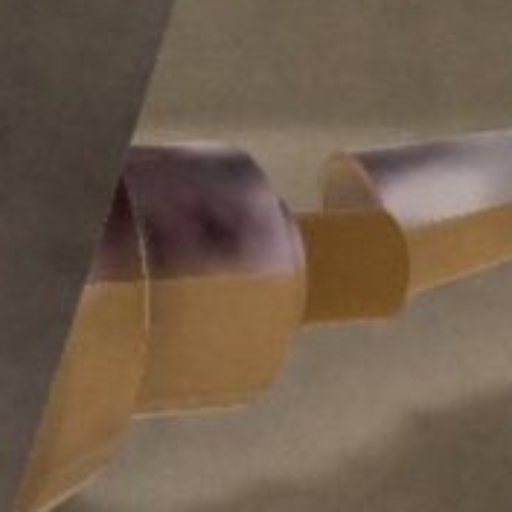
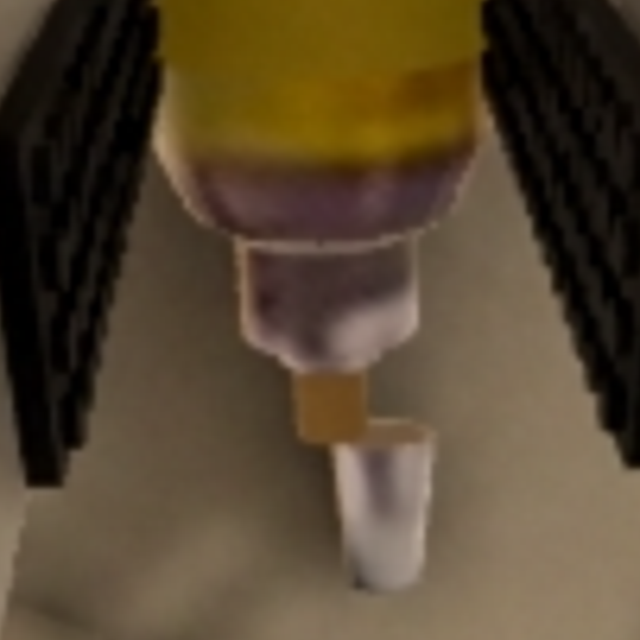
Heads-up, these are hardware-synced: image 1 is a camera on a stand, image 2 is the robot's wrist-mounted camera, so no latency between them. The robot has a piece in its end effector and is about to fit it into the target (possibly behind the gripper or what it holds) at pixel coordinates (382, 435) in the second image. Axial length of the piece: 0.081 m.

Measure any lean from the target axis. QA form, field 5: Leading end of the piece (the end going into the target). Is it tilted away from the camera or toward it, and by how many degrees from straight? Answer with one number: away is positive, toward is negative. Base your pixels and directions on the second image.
10°
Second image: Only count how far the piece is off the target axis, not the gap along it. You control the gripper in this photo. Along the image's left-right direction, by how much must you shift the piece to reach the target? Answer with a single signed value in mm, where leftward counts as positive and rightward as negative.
-5 mm
